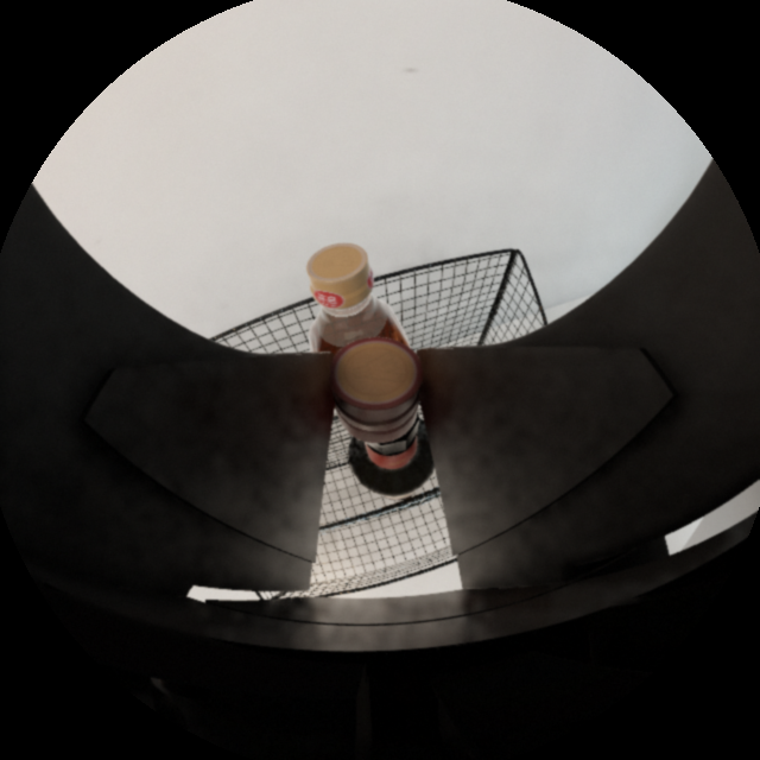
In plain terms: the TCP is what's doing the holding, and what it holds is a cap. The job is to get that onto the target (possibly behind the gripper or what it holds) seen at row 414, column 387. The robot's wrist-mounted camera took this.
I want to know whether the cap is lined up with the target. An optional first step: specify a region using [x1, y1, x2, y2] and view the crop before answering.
[320, 330, 460, 470]
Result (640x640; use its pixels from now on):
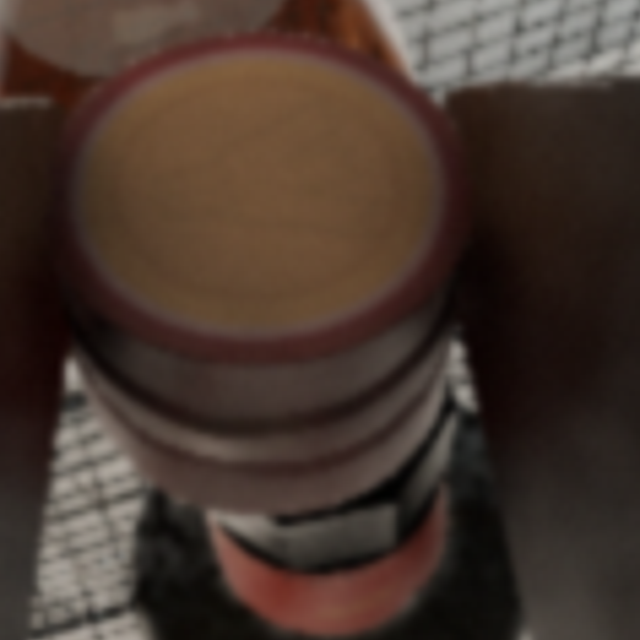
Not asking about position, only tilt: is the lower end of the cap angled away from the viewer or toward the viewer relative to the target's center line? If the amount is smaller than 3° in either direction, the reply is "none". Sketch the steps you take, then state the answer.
If it were straight, the cap would be seen about 21° from end-on
It's seen about 32° from end-on
Its rear end leans 32 - 21 = 11° away from the viewer, so its lower end points toward the viewer
Final answer: Toward
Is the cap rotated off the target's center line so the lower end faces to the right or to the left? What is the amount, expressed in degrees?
5° left
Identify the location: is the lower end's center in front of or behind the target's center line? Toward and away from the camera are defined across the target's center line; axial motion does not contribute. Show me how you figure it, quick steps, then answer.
Lower end at [265, 360], target at [309, 383]
Gap along the axis ≈ 5.3 mm
Pushed straight on, it lands at [270, 380]
Its miss has a component of 10.5 px away from the viewer
Scale that way ≈ 10.32 px/mm
Offset = 10.5 / 10.32 = 1.0 mm
Final answer: Behind
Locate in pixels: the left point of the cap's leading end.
[85, 387]
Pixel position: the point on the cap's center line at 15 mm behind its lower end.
[259, 257]
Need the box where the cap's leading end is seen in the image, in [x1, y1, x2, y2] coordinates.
[87, 219, 444, 524]
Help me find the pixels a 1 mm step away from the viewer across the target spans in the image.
10.3
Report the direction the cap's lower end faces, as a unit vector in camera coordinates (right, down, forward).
[0.02, 0.62, 0.78]
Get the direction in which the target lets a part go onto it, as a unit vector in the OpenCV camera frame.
[0.08, 0.44, 0.89]
